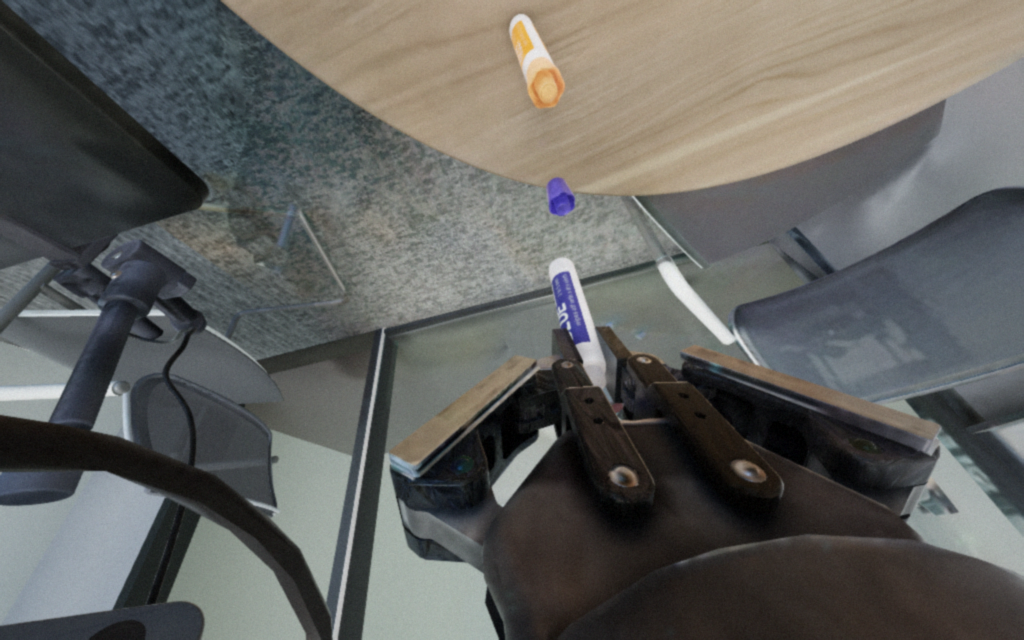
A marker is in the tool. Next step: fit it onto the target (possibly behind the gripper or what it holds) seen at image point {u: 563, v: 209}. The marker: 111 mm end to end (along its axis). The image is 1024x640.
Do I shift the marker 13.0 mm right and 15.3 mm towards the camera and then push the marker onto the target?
No. Tilt the marker's tail end 14.1 degrees away from the camera, pivoting on its leading end. Then make that move, and push it straight on.
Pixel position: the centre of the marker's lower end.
[561, 268]
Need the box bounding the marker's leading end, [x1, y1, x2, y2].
[548, 257, 573, 279]
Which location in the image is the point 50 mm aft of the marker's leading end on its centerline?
[574, 315]
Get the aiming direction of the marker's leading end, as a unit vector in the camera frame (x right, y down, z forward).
[-0.03, -0.65, 0.76]
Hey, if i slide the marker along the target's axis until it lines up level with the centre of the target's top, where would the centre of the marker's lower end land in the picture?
[551, 232]
